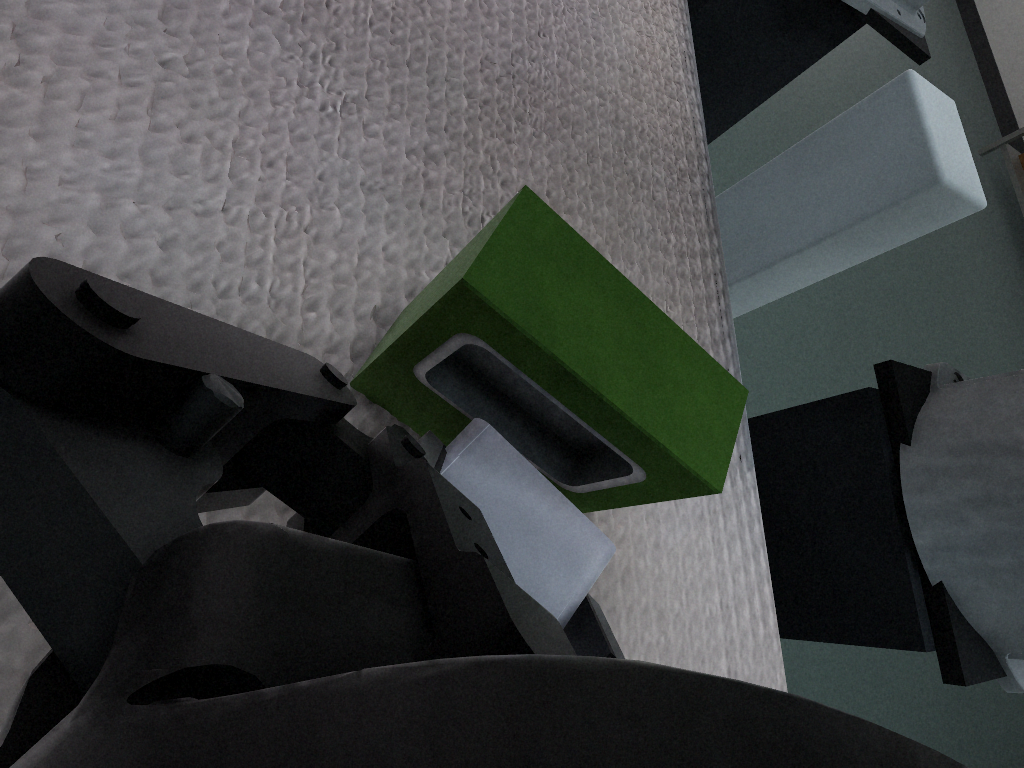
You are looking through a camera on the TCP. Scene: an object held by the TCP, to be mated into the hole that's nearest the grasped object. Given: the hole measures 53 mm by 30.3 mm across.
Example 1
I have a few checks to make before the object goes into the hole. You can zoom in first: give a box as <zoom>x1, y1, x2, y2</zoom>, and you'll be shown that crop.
<zoom>390, 270, 740, 620</zoom>
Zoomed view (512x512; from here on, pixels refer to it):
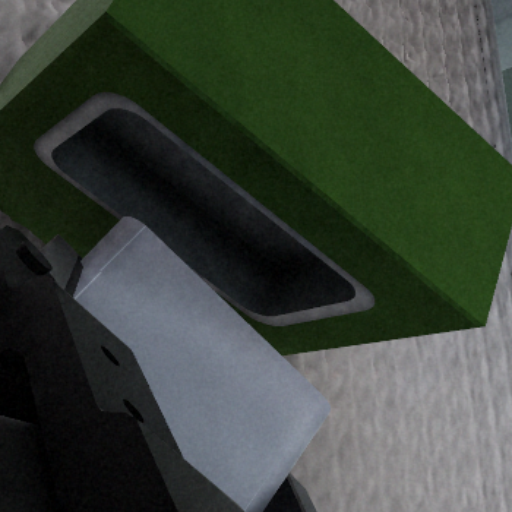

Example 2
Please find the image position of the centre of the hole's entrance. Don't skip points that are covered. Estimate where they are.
(199, 224)

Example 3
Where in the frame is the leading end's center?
(206, 325)

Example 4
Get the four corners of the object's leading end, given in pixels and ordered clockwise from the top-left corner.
(129, 209), (339, 411), (272, 426), (91, 252)

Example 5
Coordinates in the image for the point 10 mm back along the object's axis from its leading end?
(173, 366)

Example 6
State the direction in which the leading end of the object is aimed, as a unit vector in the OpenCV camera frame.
[0.61, -0.63, 0.49]

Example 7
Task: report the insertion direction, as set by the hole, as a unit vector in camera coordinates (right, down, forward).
[0.41, -0.76, 0.51]

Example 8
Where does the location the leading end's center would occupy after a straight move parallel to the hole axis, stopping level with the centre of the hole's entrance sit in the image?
(225, 284)

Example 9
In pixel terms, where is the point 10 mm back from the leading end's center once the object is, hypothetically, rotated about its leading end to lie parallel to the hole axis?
(184, 374)

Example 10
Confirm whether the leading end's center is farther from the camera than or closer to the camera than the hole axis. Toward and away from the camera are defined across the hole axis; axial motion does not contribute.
Farther

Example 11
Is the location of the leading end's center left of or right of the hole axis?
Right

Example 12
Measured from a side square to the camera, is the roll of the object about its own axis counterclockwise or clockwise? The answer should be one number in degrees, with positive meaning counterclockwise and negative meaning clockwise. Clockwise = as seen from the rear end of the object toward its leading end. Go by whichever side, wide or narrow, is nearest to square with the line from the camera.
-9

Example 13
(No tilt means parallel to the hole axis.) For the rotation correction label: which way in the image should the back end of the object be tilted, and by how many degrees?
Right, 14°

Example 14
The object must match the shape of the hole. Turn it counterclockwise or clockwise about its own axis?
Clockwise

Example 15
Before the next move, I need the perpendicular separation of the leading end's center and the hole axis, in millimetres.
19 mm
